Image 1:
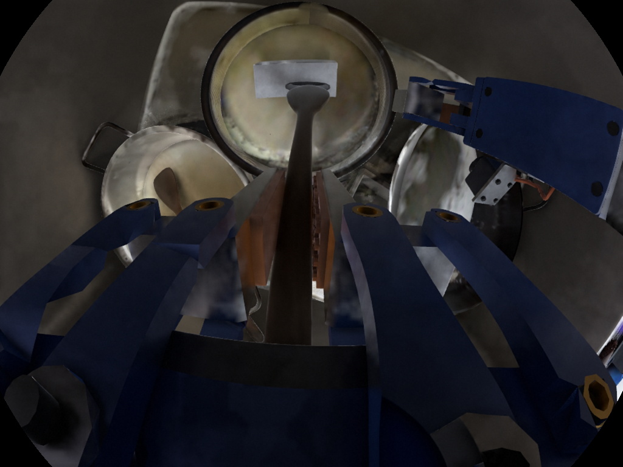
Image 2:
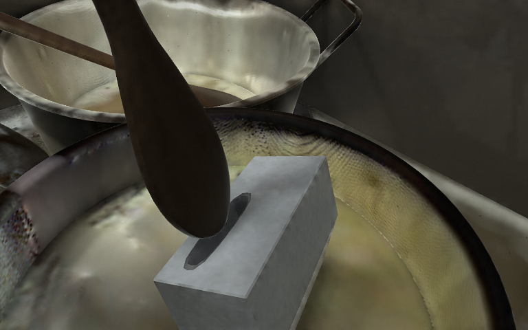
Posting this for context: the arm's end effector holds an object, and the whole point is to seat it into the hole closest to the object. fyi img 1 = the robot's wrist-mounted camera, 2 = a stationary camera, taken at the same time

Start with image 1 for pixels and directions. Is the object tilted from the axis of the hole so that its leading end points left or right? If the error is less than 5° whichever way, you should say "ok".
ok

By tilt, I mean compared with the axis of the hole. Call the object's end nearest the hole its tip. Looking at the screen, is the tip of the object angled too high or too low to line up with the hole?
Too high

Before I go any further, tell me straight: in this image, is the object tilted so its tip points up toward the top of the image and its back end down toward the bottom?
Yes
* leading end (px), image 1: (309, 86)
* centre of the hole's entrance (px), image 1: (307, 86)
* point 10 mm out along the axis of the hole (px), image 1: (307, 88)
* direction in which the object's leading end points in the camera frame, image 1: [0.02, -0.78, 0.63]
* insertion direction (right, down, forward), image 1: [0.00, -0.72, 0.69]
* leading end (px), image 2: (218, 229)
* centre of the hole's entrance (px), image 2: (220, 227)
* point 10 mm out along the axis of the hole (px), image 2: (212, 205)
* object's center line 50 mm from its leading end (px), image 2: (160, 106)
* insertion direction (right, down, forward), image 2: [0.25, 0.85, 0.47]
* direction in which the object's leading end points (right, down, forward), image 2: [0.32, 0.85, 0.41]
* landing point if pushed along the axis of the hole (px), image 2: (218, 229)
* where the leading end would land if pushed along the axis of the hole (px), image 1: (309, 86)
